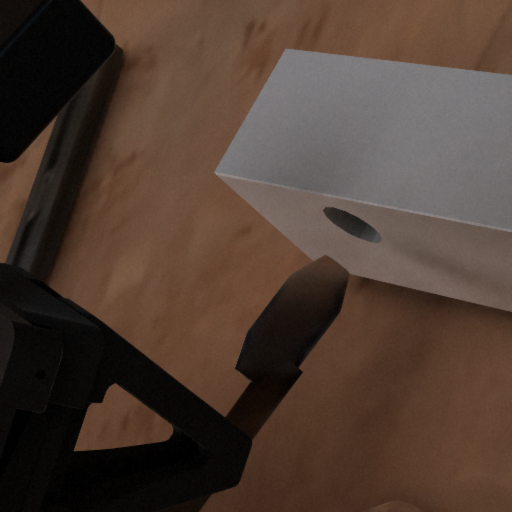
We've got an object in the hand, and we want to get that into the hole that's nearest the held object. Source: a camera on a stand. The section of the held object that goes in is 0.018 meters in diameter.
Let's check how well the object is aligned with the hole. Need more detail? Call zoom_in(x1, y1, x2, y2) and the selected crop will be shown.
zoom_in(150, 100, 450, 400)
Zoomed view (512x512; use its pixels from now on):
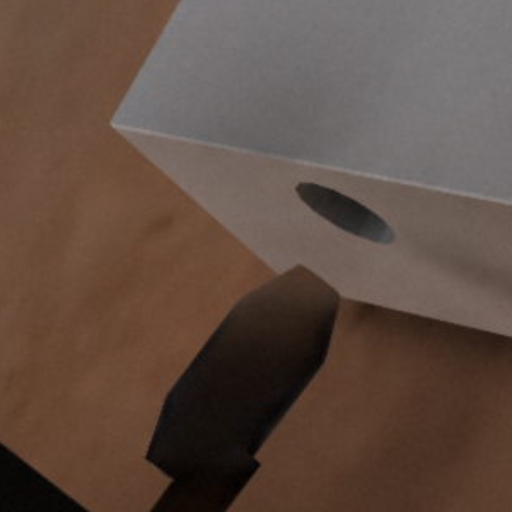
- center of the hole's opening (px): [345, 213]
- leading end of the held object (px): [319, 280]
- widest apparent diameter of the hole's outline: 113 px
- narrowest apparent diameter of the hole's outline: 31 px
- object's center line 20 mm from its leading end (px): [248, 376]
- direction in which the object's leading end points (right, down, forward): [0.59, -0.80, 0.09]
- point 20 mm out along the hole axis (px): [289, 315]
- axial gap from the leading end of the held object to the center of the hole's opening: 12 mm
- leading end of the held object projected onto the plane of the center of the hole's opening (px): [353, 218]
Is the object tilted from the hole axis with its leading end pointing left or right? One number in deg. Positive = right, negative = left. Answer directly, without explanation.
7.4
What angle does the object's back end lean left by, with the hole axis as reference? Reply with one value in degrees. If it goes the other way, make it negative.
7.4
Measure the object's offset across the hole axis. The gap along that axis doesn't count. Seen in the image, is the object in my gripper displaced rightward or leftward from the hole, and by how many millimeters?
Rightward, 2 mm
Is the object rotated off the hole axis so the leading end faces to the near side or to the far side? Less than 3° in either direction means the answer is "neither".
near side
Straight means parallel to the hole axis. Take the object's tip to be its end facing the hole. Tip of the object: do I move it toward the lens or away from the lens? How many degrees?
Away from the lens, 8.3°
